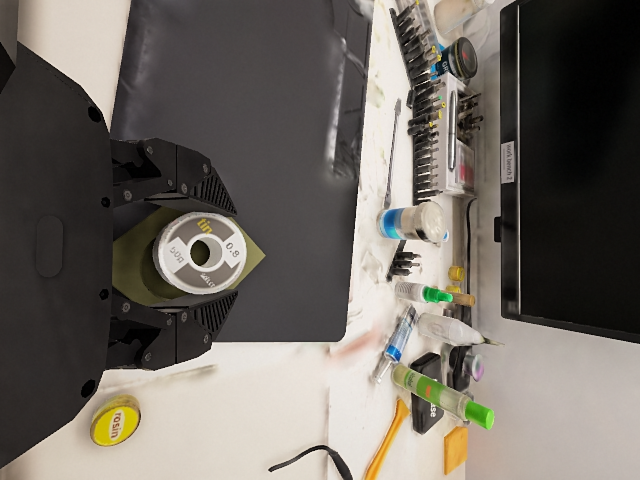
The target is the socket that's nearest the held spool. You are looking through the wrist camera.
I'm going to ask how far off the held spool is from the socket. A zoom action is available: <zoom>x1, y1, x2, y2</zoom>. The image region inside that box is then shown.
<zoom>70, 200, 250, 380</zoom>
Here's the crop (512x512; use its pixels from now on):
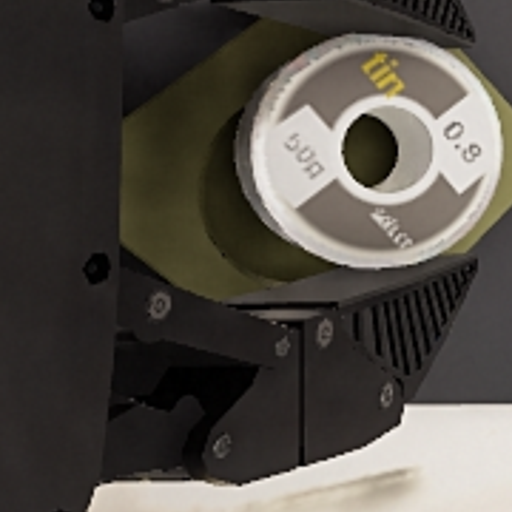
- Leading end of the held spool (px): (357, 151)
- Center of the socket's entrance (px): (327, 187)
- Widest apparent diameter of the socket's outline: 239 px
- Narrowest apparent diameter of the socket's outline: 213 px
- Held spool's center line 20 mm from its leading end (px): (377, 151)
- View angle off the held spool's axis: 13 degrees
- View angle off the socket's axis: 10 degrees
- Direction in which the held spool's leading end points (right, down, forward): [-0.62, 0.03, 0.79]
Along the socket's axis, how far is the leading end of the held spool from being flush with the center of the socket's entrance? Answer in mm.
Can't tell exactly when looking along the axis: about 0 to 10 mm. A look from the side would settle it.
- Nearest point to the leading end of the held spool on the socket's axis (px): (329, 188)
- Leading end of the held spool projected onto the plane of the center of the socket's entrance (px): (355, 150)
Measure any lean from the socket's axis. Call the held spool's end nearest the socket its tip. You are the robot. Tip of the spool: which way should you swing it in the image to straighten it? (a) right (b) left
a
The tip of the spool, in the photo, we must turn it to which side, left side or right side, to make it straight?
right
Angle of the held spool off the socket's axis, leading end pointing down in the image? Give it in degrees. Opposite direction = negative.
1
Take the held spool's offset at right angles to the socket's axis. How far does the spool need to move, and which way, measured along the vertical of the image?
9.9 mm toward the bottom
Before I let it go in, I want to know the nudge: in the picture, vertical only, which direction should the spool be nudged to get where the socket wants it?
Down
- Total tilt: 3 degrees
